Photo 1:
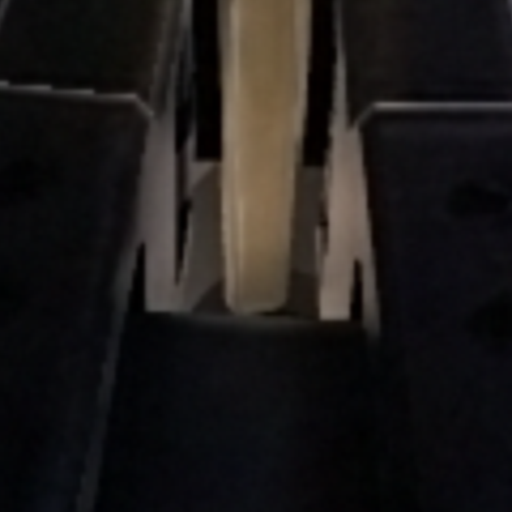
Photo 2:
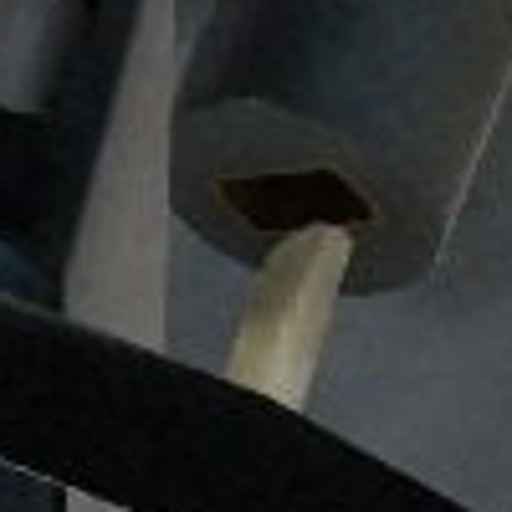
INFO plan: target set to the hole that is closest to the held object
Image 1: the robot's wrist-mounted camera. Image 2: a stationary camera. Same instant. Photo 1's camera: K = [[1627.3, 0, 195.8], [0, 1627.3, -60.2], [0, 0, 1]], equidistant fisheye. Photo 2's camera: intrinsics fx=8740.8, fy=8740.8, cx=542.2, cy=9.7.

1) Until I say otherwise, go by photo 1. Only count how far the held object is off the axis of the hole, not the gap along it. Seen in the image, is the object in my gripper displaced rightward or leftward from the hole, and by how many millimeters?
Leftward, 3 mm

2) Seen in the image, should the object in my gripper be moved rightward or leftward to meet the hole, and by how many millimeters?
Rightward, 3 mm

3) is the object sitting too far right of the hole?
no

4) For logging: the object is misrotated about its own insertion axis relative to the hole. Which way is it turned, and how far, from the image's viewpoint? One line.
counterclockwise 18 degrees

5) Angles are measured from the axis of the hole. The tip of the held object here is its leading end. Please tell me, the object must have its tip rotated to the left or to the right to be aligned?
To the left.

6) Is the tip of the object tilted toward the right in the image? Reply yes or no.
yes
